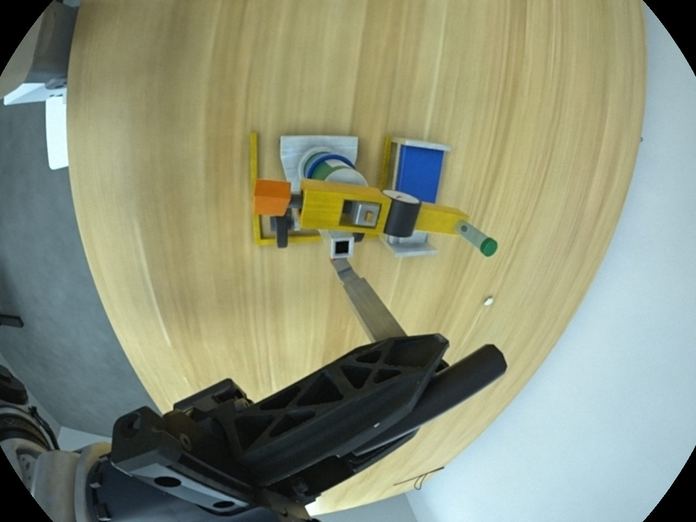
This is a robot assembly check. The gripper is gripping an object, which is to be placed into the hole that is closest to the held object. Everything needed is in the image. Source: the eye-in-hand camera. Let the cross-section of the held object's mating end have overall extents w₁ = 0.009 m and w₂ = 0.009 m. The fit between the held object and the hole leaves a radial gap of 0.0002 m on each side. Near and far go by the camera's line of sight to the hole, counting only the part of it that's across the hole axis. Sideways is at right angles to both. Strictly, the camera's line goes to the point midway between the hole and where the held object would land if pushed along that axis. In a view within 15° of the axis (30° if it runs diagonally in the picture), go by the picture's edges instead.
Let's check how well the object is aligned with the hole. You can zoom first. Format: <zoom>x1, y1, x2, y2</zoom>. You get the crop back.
<zoom>280, 220, 380, 320</zoom>
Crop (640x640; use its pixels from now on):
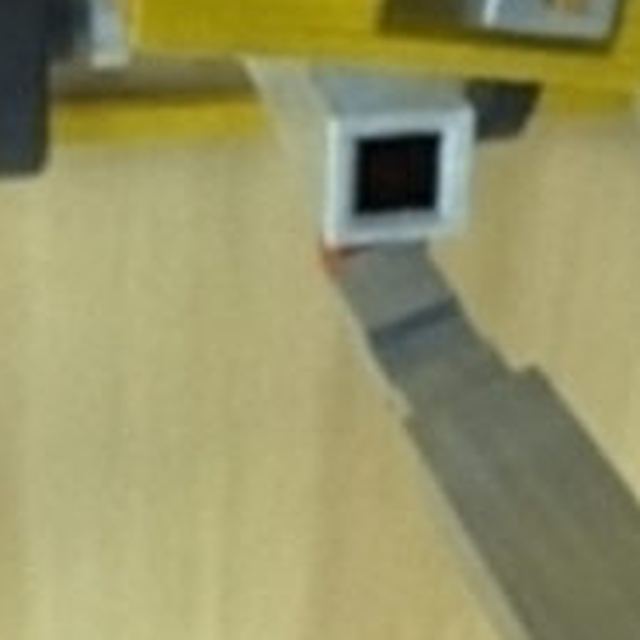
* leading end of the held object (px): [374, 276]
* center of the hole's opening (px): [400, 178]
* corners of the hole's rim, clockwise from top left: [354, 137], [451, 130], [445, 218], [351, 226]
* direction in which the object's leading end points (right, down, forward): [-0.32, -0.45, 0.83]
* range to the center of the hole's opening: 18.0 cm
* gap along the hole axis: 15.6 mm
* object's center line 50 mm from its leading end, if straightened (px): [541, 616]
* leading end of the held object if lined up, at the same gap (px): [442, 251]
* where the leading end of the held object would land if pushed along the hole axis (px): [337, 201]
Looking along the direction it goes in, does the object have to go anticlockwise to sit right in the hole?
No
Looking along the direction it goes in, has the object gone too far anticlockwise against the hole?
Yes
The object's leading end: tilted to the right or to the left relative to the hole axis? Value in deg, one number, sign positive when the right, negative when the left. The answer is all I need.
-4
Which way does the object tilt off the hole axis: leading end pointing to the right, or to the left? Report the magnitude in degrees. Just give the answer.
left, 4°
